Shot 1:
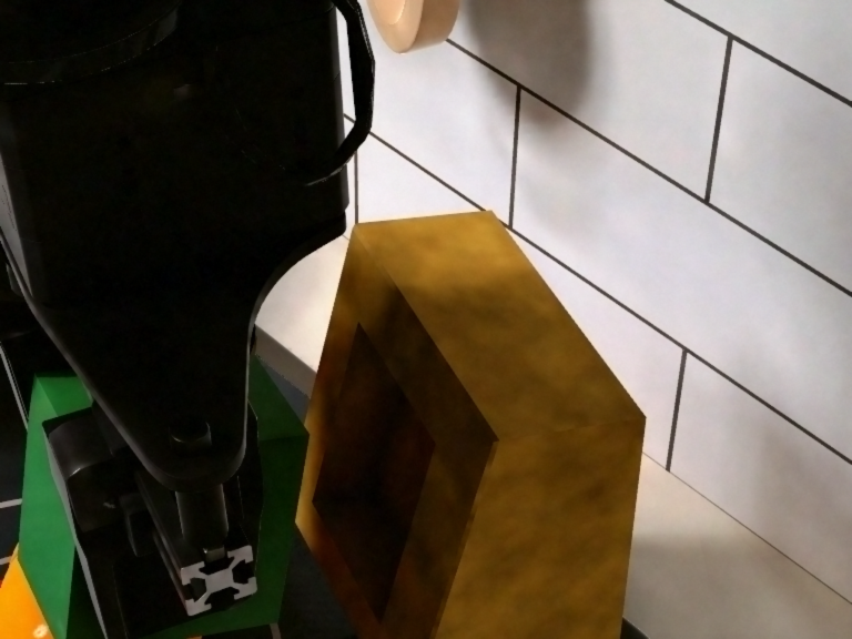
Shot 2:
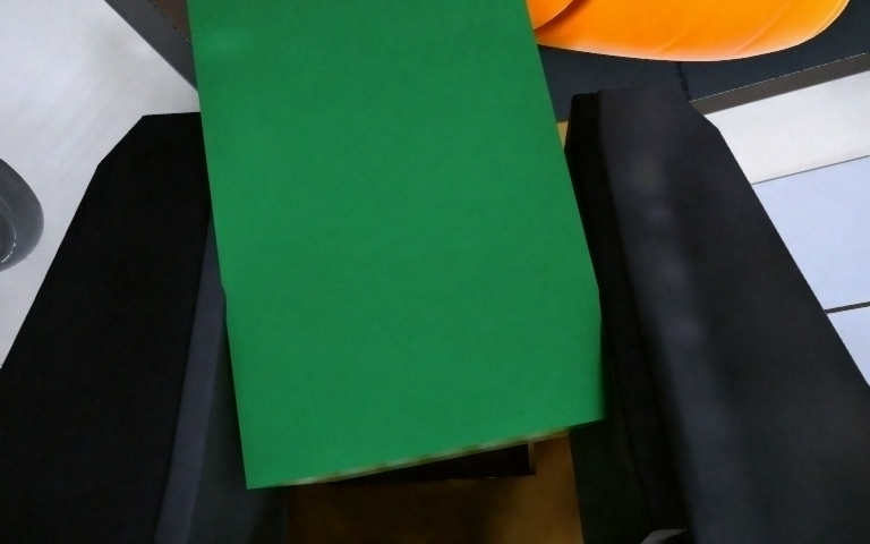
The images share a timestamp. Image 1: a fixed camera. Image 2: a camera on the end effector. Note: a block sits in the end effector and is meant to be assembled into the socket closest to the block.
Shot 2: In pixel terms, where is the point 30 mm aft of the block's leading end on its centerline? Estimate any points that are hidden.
(397, 217)
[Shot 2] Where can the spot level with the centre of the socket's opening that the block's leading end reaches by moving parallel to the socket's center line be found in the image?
(428, 327)
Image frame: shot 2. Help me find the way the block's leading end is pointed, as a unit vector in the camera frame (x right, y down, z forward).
[0.04, 0.25, 0.97]
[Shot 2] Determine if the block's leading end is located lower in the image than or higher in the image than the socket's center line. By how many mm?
0.0 mm
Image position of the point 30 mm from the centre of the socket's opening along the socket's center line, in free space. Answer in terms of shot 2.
(393, 274)
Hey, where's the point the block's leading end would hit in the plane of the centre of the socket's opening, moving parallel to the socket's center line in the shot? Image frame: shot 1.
(365, 467)
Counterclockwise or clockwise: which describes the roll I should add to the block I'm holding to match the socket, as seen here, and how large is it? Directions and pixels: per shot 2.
Clockwise, 7.7°.
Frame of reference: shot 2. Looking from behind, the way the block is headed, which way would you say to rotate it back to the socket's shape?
Clockwise.
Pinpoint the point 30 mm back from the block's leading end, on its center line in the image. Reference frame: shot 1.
(88, 509)
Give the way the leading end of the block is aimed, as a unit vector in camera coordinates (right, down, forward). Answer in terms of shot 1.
[0.89, -0.09, 0.45]
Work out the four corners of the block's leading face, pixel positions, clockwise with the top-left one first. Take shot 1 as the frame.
(248, 345), (309, 434), (278, 622), (221, 527)
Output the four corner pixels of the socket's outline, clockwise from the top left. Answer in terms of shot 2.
(308, 195), (511, 180), (536, 475), (311, 487)
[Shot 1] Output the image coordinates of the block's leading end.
(263, 483)
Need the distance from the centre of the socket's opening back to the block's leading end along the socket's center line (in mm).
18.8 mm
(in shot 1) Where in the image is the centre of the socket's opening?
(369, 474)
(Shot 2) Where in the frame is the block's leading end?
(418, 297)
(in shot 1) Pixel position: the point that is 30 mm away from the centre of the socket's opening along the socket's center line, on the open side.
(203, 502)
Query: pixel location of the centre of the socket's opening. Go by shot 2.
(415, 327)
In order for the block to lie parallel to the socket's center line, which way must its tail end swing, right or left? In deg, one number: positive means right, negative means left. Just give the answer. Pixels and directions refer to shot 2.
-0.9
